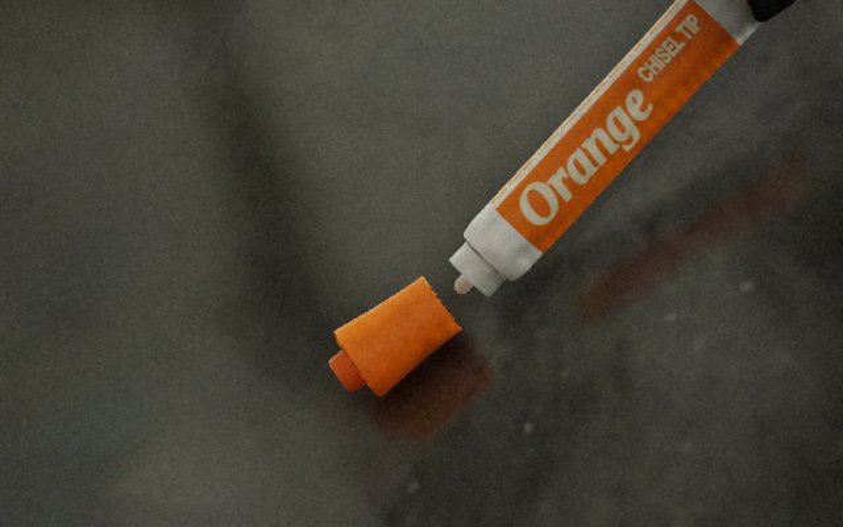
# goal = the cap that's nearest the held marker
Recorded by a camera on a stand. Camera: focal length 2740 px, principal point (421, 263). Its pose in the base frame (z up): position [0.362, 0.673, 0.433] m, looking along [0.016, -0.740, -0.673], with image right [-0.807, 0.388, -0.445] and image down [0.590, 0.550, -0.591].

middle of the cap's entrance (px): (441, 303)
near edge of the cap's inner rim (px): (441, 303)
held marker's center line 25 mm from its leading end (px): (532, 210)
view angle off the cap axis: 89.1 degrees
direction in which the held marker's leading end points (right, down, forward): [-0.68, 0.73, 0.09]
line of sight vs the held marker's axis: 84.9 degrees
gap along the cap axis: 4.2 mm
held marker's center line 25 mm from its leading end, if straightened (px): (546, 226)
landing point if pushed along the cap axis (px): (441, 302)
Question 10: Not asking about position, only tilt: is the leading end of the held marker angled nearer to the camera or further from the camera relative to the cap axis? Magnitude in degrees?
4.6 degrees further
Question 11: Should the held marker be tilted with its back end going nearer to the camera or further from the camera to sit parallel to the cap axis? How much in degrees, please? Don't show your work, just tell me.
4.6 degrees further
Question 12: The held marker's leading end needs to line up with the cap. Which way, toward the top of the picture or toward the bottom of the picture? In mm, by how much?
0.1 mm down
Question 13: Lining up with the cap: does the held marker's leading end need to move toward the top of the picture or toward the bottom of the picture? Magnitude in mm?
0.1 mm down
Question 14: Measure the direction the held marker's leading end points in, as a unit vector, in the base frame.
[0.98, 0.07, -0.19]
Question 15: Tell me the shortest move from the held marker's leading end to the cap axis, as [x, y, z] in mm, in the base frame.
[0.0, 0.3, 0.2]
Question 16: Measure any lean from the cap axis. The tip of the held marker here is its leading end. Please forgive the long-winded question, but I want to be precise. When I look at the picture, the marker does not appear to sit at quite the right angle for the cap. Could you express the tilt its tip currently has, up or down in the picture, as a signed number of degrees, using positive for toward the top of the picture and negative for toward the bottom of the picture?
-10.8°
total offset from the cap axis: 0.3 mm
